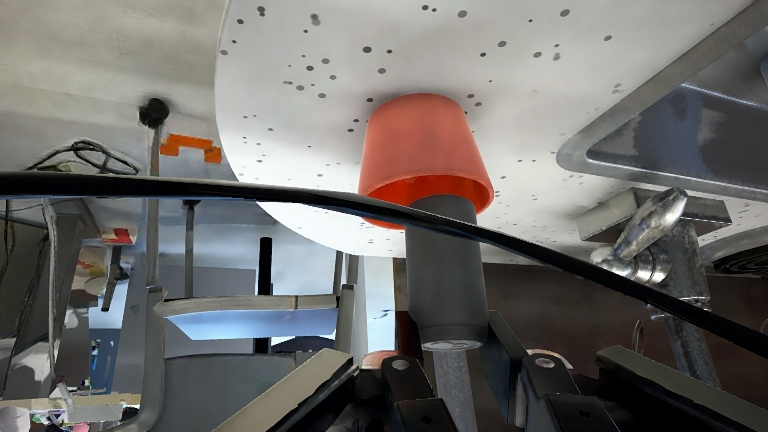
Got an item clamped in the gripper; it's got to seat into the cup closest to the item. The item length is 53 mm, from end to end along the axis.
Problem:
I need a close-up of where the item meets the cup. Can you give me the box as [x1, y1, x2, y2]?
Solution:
[290, 140, 560, 410]
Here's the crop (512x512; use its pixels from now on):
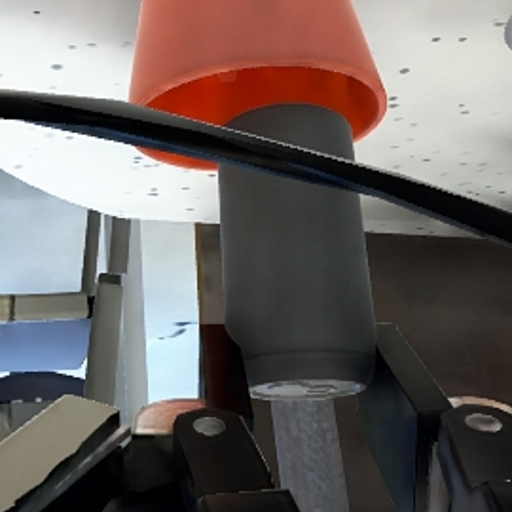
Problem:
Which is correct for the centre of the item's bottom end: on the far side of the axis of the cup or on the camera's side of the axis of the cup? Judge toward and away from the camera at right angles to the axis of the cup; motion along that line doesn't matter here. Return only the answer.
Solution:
camera's side
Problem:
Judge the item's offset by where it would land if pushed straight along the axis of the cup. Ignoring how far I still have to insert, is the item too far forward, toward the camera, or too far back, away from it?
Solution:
It's too far forward.
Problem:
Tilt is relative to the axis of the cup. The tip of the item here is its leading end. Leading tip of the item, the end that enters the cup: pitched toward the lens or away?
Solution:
Away
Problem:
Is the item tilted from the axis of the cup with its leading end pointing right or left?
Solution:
right
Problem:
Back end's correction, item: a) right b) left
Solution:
a
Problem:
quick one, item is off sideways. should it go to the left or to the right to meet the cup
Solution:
to the left
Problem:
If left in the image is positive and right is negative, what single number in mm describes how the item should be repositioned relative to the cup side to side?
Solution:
+5.7 mm
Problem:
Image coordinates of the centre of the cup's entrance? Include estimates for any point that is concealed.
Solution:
[255, 125]
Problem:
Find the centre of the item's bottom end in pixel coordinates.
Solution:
[282, 128]
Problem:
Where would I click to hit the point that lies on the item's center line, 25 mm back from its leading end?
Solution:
[292, 242]
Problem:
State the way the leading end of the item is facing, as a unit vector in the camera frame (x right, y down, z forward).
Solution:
[-0.02, -0.90, 0.43]
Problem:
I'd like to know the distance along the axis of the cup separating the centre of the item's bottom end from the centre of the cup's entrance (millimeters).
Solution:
4.9
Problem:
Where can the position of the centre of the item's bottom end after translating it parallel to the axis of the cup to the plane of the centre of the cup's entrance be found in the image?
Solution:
[280, 107]
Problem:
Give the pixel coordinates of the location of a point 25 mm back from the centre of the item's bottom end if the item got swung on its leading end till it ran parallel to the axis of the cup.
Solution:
[296, 244]
